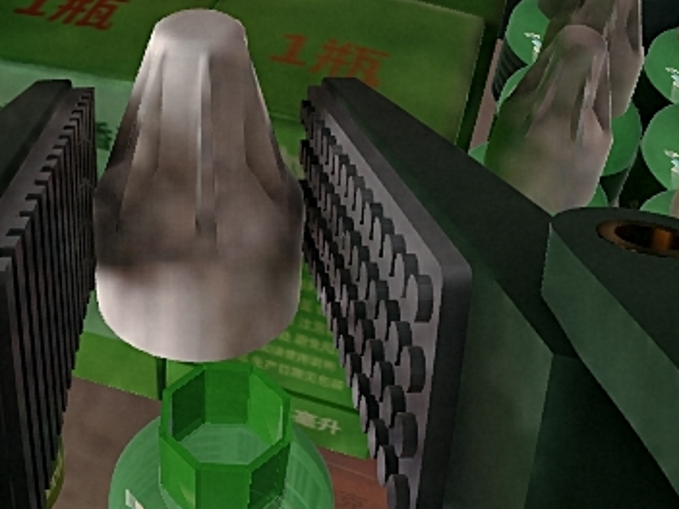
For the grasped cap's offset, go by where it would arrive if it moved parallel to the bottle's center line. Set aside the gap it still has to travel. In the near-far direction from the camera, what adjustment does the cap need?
Move it nearer the camera.

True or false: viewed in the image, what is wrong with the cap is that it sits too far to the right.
False

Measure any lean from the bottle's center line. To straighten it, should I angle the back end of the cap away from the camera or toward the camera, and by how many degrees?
Toward the camera, 6 degrees

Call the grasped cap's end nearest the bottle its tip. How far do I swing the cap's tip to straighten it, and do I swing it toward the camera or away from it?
6°, away from the camera

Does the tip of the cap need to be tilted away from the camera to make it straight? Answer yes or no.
yes
